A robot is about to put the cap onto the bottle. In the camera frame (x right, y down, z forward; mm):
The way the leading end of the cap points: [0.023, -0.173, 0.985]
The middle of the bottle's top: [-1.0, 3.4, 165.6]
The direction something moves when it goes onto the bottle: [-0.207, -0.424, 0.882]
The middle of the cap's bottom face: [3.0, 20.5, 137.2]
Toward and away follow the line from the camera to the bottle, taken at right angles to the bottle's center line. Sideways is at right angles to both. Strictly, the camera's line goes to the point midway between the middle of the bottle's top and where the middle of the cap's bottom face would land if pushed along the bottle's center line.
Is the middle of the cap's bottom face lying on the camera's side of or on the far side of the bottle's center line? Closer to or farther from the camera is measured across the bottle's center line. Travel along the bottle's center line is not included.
far side
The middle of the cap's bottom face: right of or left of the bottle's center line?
left
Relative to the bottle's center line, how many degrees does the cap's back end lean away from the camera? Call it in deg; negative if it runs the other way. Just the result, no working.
-19
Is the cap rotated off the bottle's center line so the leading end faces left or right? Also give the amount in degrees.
7 deg right
